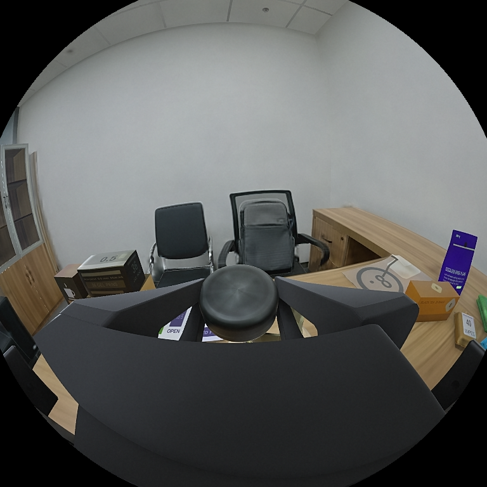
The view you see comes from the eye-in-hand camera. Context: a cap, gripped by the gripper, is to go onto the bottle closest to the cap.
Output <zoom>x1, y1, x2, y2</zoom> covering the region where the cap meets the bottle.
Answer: <zoom>180, 210, 390, 420</zoom>
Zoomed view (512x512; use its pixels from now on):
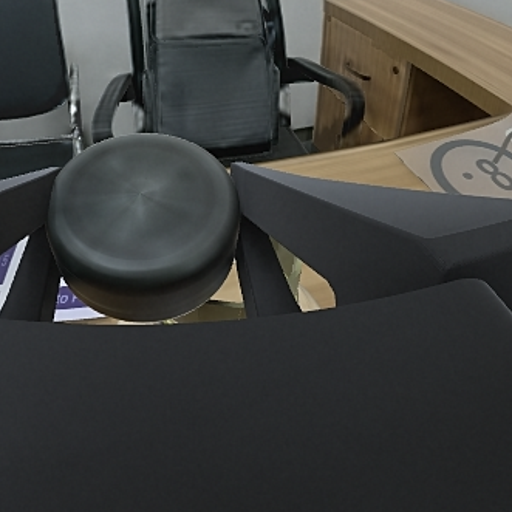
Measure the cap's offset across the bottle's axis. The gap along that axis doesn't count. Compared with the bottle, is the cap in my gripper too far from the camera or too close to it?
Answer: It's too close to the camera.
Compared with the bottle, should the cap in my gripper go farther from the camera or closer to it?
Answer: It should go farther from the camera.
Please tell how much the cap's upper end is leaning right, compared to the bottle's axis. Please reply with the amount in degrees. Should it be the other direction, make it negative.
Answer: 2
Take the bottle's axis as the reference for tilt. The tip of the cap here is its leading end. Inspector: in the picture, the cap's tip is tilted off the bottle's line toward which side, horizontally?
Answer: Left
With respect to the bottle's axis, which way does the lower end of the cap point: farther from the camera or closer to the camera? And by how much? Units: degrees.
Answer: farther, 13°
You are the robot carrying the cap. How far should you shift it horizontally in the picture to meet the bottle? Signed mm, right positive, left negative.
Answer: +20.4 mm
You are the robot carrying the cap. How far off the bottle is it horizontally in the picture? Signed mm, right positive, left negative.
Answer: -20.4 mm
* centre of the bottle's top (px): (231, 250)
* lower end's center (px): (145, 242)
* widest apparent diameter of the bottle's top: 144 px
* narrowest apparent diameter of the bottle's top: 102 px
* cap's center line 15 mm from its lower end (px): (141, 203)
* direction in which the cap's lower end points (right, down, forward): [0.04, 0.81, 0.59]
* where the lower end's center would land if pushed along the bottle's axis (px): (147, 260)
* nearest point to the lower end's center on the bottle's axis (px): (232, 232)
